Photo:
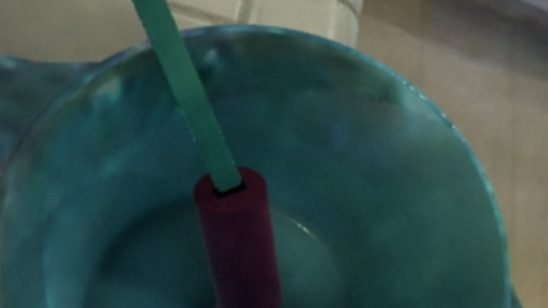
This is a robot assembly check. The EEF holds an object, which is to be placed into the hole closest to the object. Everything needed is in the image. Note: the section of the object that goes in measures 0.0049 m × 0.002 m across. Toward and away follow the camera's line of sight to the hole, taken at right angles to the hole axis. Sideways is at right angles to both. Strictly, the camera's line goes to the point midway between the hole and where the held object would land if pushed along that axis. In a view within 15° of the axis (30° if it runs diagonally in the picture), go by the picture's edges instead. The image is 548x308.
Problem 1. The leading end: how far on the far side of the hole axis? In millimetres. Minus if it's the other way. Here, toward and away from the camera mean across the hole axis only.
0

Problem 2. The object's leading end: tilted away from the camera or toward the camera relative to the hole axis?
Toward

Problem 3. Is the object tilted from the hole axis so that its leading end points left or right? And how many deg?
10 degrees right

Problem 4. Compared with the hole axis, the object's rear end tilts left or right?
Left
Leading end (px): (230, 186)
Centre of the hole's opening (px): (230, 188)
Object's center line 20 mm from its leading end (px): (192, 100)
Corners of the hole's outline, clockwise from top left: (212, 189), (241, 179), (247, 188), (218, 198)

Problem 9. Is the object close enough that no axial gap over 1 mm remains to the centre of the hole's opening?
Yes
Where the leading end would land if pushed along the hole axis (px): (230, 189)
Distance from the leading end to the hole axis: 0 mm
